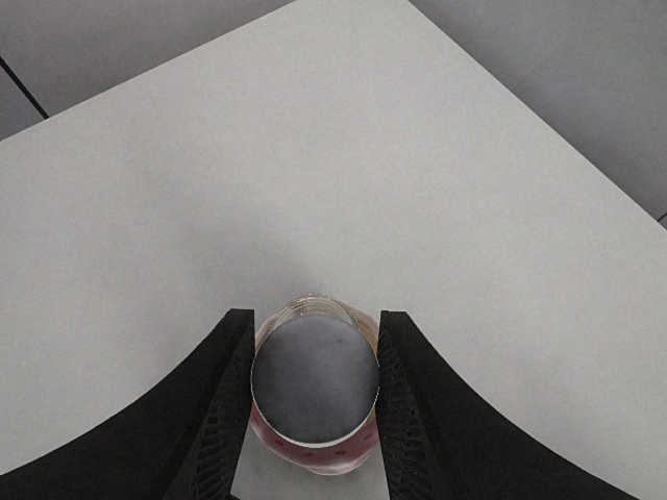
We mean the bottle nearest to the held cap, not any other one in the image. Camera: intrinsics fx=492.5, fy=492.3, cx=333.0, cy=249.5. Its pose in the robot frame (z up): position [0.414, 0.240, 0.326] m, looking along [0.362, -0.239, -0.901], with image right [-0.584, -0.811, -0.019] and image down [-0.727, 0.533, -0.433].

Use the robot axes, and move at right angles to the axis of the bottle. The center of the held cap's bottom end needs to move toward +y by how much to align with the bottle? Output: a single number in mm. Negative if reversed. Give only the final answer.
-8.0
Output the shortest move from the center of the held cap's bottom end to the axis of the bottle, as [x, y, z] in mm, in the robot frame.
[14.0, -8.0, 0.0]
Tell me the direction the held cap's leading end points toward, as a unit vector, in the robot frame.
[0.01, 0.02, -1.00]
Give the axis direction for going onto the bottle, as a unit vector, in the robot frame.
[0.00, 0.00, -1.00]
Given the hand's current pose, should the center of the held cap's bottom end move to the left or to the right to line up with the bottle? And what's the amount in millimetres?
Left, 1.7 mm
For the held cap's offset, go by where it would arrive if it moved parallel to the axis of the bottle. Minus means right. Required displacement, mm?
1.7 mm
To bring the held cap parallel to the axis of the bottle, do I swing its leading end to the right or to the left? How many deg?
Right, 1.5 deg
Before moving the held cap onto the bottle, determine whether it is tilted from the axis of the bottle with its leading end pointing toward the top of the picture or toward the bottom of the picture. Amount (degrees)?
Down, 0.2 deg
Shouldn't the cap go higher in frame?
Yes
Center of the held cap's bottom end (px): (316, 384)
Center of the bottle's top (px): (313, 333)
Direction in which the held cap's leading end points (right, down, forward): [-0.01, 0.44, 0.90]
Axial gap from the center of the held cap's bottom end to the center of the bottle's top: 9.4 mm
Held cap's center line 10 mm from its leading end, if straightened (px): (314, 376)
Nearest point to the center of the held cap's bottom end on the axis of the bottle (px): (311, 323)
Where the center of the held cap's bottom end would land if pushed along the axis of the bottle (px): (318, 390)
